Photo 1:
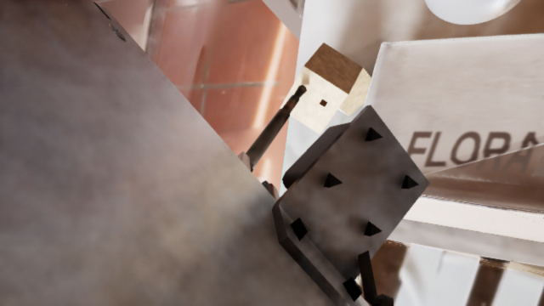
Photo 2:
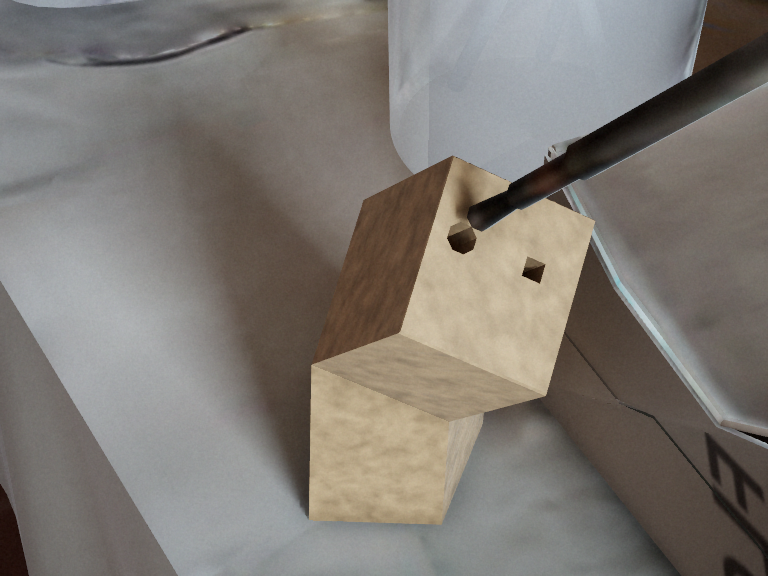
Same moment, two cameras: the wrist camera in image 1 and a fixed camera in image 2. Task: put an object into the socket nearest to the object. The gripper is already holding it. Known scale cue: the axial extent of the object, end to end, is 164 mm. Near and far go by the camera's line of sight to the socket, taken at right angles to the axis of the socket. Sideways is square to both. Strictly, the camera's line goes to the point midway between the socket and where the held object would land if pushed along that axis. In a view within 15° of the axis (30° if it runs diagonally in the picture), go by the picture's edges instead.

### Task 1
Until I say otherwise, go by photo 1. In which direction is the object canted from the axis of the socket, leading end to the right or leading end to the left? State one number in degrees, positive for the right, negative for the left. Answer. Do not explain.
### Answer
-1
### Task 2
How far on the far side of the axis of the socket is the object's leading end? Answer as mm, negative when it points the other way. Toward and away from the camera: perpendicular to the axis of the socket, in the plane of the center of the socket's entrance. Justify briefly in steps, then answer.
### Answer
Photo 1: leading end at [302, 88], socket at [302, 89]
Photo 2: leading end at [477, 218], socket at [461, 238]
Let g be the gap along the axis, d the offset away from photo 1's camera, and s the offset to the right in photo 1
s ≈ -0.3 mm
In photo 1 it looks -0.3 mm out along the axis: 0.52 g + 0.85 d = -0.3
In photo 2 it looks 5.2 mm out along the axis: 0.47 g - 0.66 d + 0.58 s = 5.2
Solving: g = 5.9 mm, d = -4.0 mm
=> -4.0
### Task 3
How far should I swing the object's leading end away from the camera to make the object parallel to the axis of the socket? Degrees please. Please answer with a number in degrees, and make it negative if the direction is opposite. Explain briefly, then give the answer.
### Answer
If it were straight, the object would be seen about 31° from end-on
It's seen about 26° from end-on
Its rear end leans 31 - 26 = 5° nearer to the camera, so its leading end points further from the camera
=> -5
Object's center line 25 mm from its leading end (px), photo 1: [293, 101]
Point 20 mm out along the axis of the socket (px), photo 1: [293, 100]
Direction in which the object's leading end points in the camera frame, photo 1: [0.32, -0.49, 0.81]
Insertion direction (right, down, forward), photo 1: [0.38, -0.54, 0.75]
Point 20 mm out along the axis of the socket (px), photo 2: [500, 221]
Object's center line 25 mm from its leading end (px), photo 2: [531, 188]
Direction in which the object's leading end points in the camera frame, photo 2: [-0.45, 0.24, 0.86]
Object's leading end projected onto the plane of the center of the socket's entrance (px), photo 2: [466, 223]
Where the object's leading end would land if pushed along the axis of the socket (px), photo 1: [304, 85]
